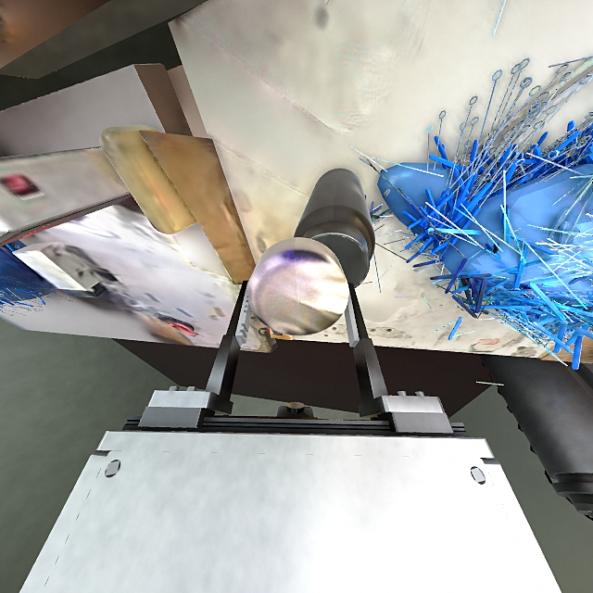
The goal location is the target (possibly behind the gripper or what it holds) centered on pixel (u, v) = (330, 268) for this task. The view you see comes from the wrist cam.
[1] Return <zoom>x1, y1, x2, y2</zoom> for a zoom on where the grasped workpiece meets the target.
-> <zoom>190, 130, 400, 340</zoom>
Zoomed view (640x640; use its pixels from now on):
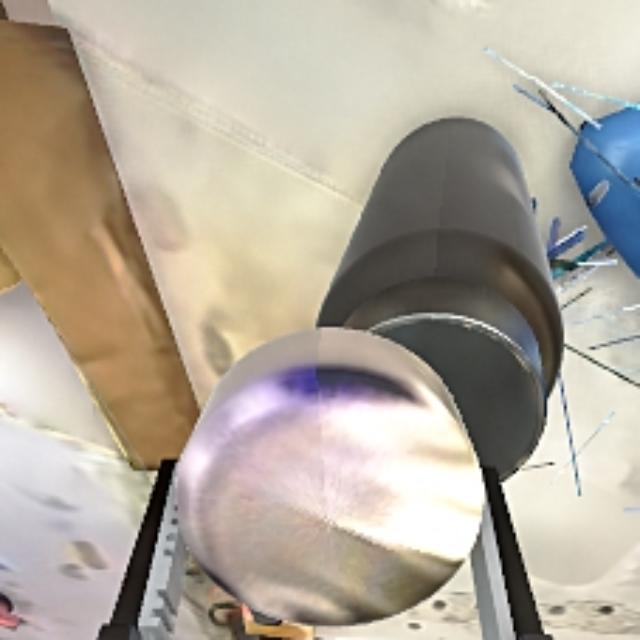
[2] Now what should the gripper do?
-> Swing the grasped workpiece's rear end 7.8° to the left and 10.2° further from the camera, pivoting on its leading end. Shift the grasped workpiece 22.7 mm to the right and 8.0 mm nearer to the camera. Then guide it straight on.
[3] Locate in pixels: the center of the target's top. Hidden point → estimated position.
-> (426, 421)
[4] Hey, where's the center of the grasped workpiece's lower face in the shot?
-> (330, 460)
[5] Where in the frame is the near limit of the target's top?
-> (455, 313)
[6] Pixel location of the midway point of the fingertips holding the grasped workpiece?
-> (329, 481)
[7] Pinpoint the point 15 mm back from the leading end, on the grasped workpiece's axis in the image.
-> (329, 492)
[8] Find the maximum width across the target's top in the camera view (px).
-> 232
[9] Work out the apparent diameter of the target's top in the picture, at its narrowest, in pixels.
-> 189
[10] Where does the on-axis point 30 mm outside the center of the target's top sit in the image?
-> (419, 498)
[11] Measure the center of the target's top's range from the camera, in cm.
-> 15.0 cm
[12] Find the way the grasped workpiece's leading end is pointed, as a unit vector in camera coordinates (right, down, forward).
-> [0.03, -0.57, 0.82]
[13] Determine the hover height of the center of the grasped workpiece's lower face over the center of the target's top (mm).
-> 13.1
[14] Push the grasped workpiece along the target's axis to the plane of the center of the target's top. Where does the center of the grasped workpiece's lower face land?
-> (338, 430)
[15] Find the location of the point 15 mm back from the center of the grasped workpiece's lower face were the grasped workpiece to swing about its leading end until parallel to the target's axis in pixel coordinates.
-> (319, 499)
